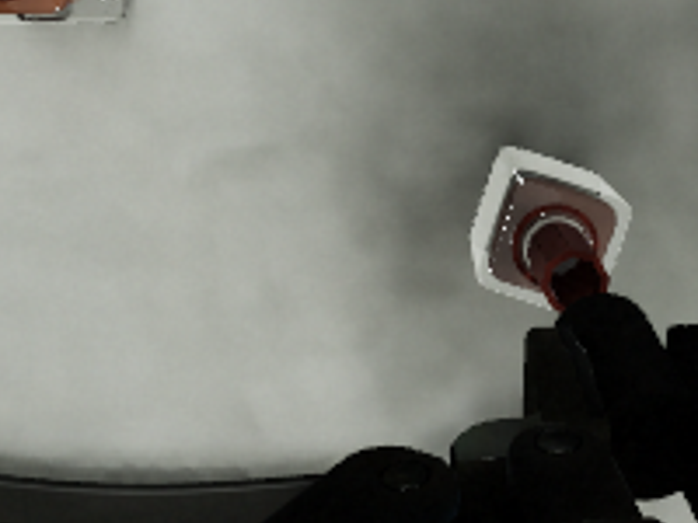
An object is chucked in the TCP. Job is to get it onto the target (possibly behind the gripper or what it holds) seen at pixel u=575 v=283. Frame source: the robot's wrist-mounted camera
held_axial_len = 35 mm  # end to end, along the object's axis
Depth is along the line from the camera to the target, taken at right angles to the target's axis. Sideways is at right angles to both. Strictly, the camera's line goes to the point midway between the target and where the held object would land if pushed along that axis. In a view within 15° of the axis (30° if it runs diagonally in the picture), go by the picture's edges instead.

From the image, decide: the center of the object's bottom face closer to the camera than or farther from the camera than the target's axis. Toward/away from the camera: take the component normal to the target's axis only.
farther
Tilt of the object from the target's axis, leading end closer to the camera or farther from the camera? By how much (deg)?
8° closer
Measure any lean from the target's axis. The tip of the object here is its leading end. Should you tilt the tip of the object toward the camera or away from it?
away
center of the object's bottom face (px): (600,339)
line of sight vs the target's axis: 16°
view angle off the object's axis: 27°
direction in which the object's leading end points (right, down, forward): [-0.03, -0.31, 0.95]
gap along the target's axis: 20 mm
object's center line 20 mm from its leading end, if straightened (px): (622,379)
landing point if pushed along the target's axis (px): (583,307)
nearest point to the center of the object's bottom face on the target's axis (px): (591,312)
